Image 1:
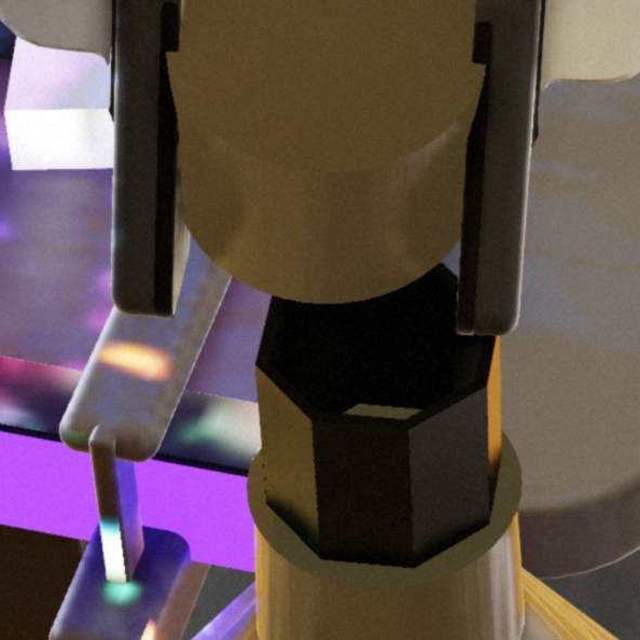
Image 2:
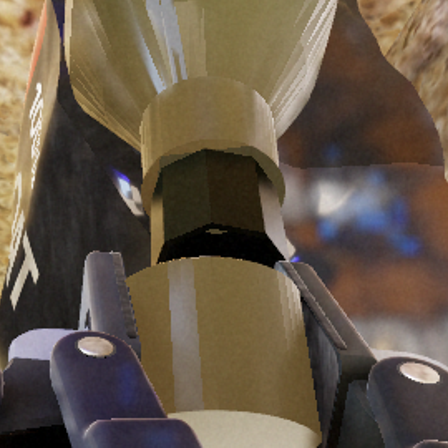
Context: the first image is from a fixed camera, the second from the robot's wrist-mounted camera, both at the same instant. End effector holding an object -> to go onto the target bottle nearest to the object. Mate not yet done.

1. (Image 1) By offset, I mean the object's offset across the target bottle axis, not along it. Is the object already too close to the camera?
No
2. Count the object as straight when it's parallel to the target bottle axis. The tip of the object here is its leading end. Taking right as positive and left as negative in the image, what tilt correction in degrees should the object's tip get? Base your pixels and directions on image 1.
2°
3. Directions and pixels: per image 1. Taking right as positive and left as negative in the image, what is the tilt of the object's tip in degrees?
-2°
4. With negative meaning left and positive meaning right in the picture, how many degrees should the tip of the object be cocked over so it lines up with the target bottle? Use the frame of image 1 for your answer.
2°
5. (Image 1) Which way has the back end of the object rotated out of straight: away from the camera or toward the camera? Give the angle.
Toward the camera, 14°
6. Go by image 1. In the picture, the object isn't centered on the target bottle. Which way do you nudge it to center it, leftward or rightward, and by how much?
Rightward, 4.6 mm
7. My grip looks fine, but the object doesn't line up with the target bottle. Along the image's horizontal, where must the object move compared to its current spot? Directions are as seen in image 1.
To the right of it.
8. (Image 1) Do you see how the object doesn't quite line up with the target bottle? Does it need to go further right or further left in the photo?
It needs to go further right.
